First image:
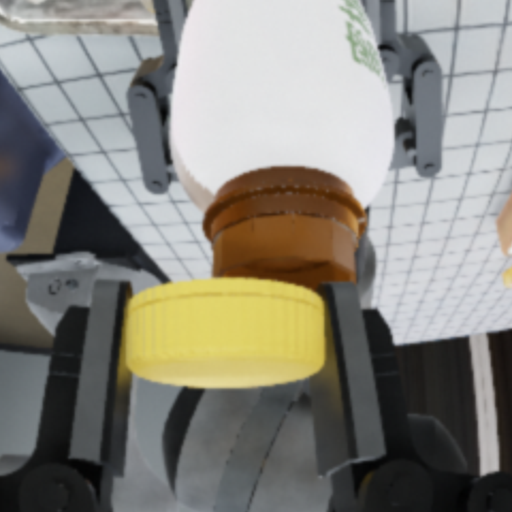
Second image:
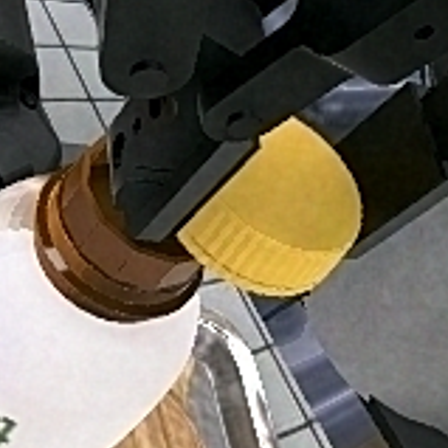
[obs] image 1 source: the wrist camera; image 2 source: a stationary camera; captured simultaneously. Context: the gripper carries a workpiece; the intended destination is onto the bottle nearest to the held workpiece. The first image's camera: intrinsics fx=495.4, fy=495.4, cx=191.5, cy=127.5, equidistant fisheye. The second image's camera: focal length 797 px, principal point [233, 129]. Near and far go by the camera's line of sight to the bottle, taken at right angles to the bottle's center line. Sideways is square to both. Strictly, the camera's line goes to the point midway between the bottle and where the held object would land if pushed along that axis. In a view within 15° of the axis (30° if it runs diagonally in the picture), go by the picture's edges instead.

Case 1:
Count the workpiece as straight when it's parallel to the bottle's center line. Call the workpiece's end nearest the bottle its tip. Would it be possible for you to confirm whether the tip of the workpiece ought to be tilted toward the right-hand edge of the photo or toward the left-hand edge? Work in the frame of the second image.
It ought to be tilted toward the left-hand edge.

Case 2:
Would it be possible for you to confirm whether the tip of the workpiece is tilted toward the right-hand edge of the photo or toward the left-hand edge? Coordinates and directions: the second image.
It is tilted toward the right-hand edge.
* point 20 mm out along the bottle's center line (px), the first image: [283, 370]
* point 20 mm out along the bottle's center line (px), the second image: [205, 131]
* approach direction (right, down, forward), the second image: [-0.52, 0.63, 0.57]
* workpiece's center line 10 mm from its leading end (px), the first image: [225, 357]
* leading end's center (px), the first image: [225, 310]
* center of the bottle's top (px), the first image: [284, 286]

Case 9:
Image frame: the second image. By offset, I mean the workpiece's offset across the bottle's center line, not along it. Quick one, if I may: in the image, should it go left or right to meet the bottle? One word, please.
left

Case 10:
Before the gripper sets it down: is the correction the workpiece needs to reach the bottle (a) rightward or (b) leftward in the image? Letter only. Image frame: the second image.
b
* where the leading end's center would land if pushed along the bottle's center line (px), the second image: [222, 239]
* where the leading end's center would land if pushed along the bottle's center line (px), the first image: [227, 267]
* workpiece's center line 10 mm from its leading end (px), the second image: [272, 181]
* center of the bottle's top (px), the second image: [156, 192]
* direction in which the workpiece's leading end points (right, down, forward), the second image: [-0.47, 0.66, 0.59]
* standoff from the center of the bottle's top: 9.8 mm
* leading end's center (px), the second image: [247, 212]
